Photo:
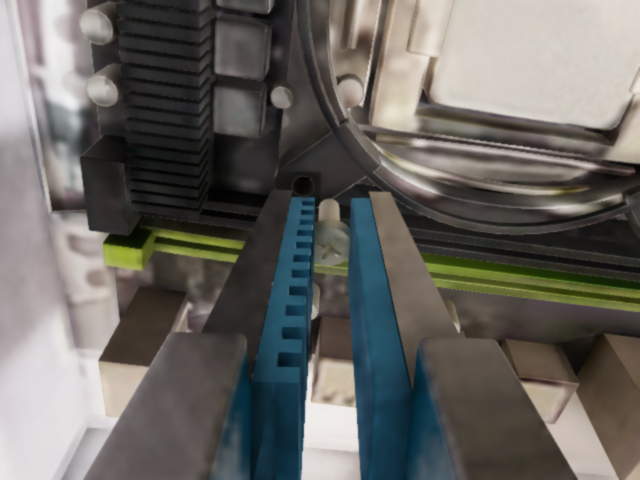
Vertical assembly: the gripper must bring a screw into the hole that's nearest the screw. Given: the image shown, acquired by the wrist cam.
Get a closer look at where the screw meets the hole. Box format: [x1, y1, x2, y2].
[260, 130, 390, 260]
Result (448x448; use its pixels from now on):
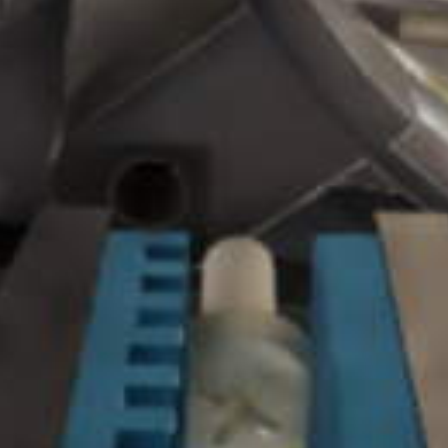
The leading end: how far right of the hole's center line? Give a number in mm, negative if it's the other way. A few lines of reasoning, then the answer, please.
Leading end at (238, 264), hole at (149, 193)
Gap along the axis ≈ 4.6 mm
Pushed straight in, it lands at (239, 226)
Its miss has a component of 92.7 px right
Scale that way ≈ 17.02 px/mm
Offset = 92.7 / 17.02 = 5.4 mm
Final answer: 5.4
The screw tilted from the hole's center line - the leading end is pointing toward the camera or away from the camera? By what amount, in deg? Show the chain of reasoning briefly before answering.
If it were straight, the screw would be seen about 29° from end-on
It's seen about 28° from end-on
Its tail end leans 29 - 28 = 1° toward the camera, so its leading end points away from the camera
Final answer: Away, 1°
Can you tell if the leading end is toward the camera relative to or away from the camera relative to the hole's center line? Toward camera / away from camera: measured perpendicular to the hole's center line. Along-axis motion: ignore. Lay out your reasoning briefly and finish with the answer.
Leading end at (238, 264), hole at (149, 193)
Gap along the axis ≈ 4.6 mm
Pushed straight in, it lands at (239, 226)
Its miss has a component of 25.3 px away from the camera
Scale that way ≈ 15.19 px/mm
Offset = 25.3 / 15.19 = 1.7 mm
Final answer: Away
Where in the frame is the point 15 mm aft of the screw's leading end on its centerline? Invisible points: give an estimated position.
(239, 406)
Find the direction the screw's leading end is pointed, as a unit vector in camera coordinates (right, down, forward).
[0.01, -0.53, 0.85]
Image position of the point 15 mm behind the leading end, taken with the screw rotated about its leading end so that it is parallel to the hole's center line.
(232, 411)
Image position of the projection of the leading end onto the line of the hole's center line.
(144, 230)
